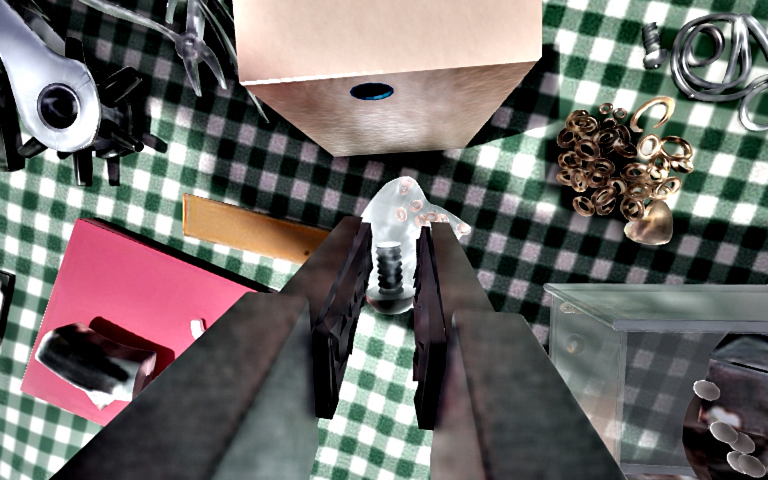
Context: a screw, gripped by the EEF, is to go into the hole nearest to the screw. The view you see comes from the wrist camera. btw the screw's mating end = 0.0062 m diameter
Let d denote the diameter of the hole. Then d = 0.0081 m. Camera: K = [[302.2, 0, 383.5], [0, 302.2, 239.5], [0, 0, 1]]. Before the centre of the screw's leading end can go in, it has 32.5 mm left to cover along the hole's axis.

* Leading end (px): (388, 244)
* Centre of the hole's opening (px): (371, 92)
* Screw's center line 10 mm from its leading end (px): (390, 285)
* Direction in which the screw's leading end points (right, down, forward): [-0.07, -0.98, -0.19]
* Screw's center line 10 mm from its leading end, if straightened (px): (389, 286)
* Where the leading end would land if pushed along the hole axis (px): (381, 98)

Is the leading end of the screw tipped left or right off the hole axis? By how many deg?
2° left

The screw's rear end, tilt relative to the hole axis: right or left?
Right

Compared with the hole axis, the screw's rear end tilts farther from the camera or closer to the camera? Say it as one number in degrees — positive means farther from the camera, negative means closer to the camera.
+6

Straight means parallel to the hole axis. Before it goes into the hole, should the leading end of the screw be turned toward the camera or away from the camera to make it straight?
away

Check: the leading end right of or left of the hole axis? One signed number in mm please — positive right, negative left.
+2.0

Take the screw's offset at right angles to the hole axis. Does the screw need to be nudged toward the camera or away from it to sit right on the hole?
Toward it

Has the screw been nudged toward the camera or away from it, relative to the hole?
Away from it
